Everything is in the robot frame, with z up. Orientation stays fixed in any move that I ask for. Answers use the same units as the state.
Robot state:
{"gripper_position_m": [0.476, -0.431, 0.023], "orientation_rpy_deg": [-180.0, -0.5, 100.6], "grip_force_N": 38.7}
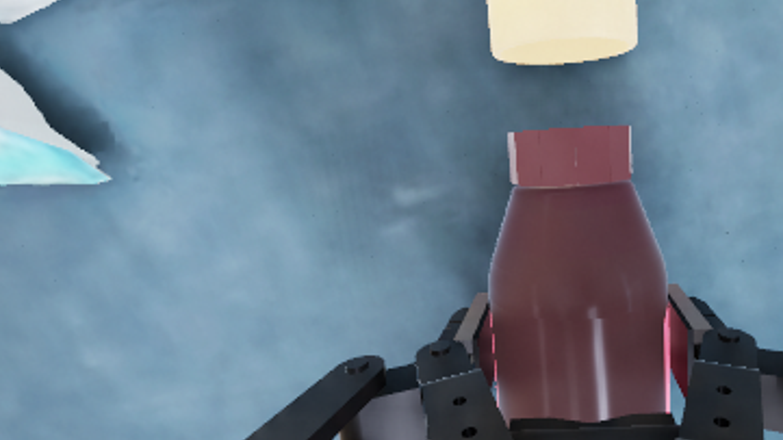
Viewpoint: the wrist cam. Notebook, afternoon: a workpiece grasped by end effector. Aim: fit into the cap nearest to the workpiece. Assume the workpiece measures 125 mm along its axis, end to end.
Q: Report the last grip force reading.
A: 38.7 N

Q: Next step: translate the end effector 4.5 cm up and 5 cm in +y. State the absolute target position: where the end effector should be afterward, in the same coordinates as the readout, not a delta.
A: [0.476, -0.381, 0.068]
